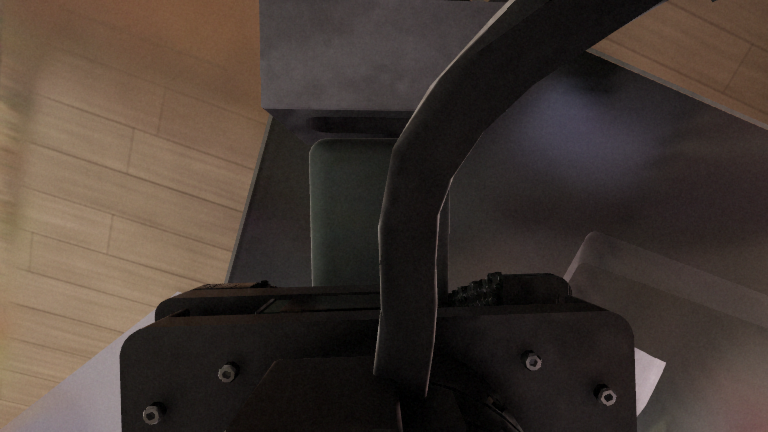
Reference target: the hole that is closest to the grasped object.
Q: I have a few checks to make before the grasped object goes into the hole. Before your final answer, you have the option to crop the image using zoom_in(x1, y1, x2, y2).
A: zoom_in(220, 10, 530, 320)
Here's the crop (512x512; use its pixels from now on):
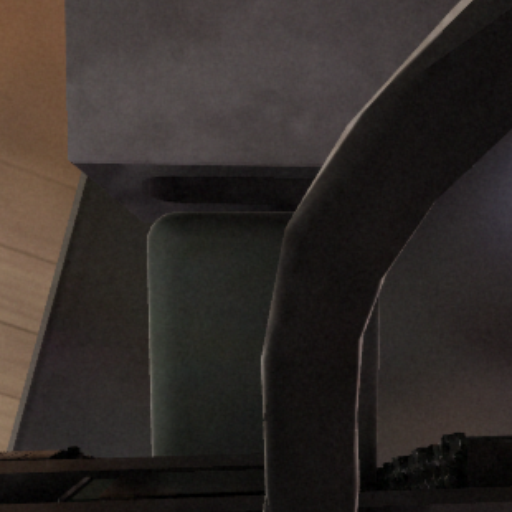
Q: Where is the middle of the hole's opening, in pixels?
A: [267, 192]
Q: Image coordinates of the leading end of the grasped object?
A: [264, 215]
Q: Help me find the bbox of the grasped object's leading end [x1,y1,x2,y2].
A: [158, 208, 369, 221]
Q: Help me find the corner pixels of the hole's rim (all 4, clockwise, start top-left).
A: [133, 175], [402, 179], [373, 205], [157, 202]
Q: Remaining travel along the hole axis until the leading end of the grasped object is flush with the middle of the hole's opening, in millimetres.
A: 6.1 mm
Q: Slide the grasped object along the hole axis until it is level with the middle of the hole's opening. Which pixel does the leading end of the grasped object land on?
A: [264, 194]
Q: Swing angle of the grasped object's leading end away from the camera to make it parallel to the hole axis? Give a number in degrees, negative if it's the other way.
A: 1
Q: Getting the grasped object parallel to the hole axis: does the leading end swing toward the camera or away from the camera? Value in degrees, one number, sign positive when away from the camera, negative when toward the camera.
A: 1
